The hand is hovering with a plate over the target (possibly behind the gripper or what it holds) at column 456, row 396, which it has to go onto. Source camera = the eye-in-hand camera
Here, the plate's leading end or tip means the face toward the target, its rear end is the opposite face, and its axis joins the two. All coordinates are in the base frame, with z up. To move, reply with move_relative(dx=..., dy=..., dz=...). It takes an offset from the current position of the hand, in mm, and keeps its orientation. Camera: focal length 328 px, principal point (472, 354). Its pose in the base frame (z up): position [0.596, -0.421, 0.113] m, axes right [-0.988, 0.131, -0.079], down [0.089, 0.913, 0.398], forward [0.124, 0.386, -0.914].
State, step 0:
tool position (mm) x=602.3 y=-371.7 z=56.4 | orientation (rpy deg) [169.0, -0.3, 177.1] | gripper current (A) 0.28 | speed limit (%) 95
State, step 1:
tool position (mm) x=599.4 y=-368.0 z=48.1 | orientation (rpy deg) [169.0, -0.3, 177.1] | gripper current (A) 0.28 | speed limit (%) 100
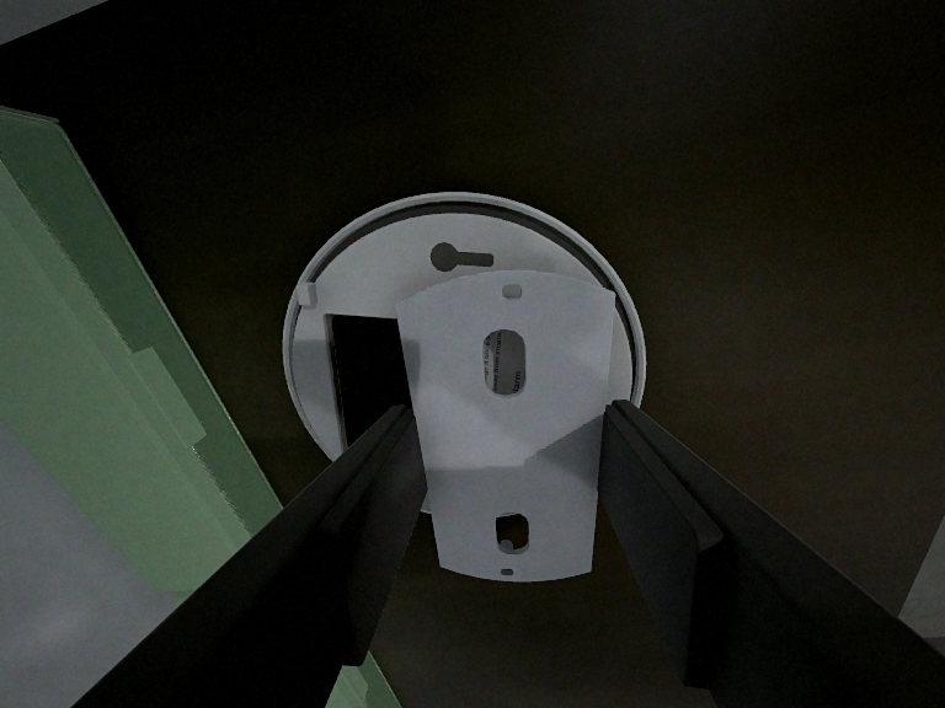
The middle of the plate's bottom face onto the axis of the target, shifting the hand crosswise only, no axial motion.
move_relative(dx=13.4, dy=-9.6, dz=0.0)

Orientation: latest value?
[169.0, -0.3, 177.1]

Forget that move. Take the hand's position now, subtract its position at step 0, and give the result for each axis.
x=-2.9 y=3.7 z=-8.3
